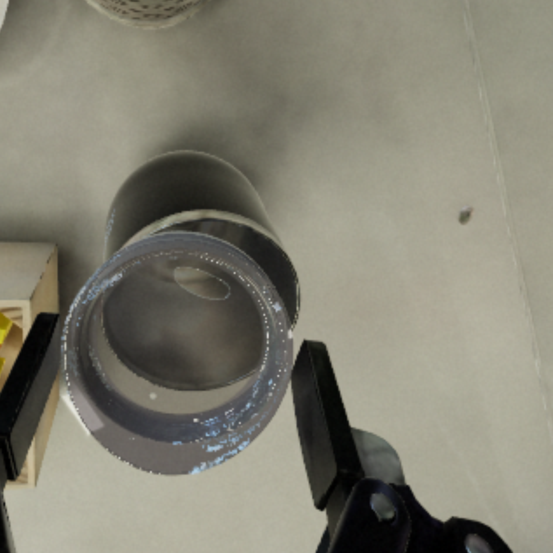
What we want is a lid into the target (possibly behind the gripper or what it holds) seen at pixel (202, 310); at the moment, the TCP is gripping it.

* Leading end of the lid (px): (179, 327)
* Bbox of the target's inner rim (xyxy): [105, 221, 296, 388]
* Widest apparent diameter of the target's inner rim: 194 px
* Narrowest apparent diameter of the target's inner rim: 164 px
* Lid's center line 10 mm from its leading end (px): (178, 343)
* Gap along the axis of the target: 8.5 mm
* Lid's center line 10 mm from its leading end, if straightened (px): (181, 347)
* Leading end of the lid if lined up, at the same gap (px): (205, 325)
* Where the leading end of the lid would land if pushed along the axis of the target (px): (177, 312)
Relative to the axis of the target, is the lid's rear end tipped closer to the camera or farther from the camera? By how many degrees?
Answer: 9° closer
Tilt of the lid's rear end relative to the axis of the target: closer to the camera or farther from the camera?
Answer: Closer
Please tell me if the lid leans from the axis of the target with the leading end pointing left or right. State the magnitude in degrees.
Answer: 4° right
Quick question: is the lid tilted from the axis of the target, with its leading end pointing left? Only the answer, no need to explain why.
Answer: No
